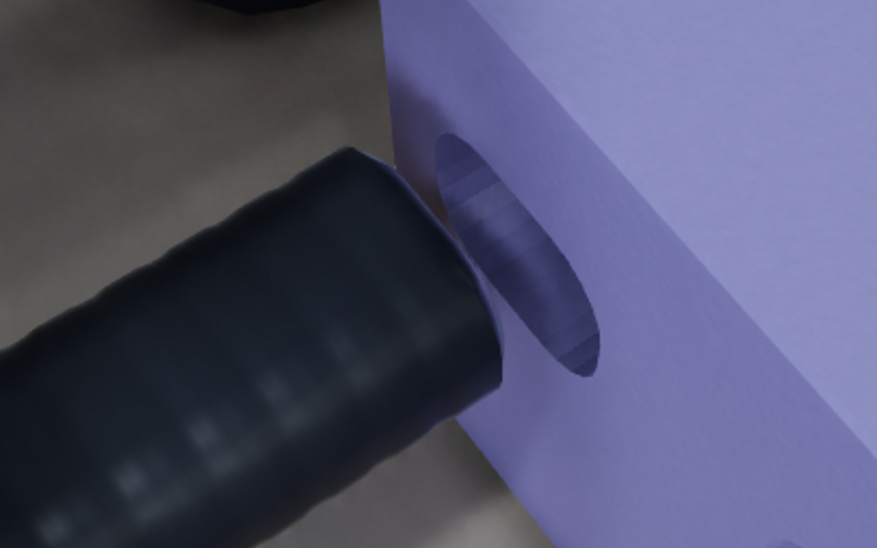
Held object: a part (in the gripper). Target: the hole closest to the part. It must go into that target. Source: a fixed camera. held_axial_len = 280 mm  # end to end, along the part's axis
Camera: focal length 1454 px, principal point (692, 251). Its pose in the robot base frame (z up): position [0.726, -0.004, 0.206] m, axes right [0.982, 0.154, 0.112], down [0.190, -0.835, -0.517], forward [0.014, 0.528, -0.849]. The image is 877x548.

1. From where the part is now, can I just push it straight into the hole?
No. Shift the part 4 mm toward the bottom of the picture and 1 mm to the far side. Then guide it straight in.
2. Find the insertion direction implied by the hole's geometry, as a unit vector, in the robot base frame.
[0.66, 0.75, 0.00]
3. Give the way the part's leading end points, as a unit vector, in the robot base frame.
[0.65, 0.76, 0.03]
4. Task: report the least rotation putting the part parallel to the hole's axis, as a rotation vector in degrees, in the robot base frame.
[-1, 1, -1]
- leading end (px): (436, 257)
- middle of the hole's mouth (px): (514, 257)
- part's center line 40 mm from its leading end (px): (85, 479)
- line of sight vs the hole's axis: 72 degrees
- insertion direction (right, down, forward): [0.77, -0.50, 0.40]
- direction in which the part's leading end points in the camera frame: [0.76, -0.52, 0.38]
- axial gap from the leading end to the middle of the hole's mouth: 8 mm
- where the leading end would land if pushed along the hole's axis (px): (497, 220)
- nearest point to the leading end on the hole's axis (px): (454, 293)
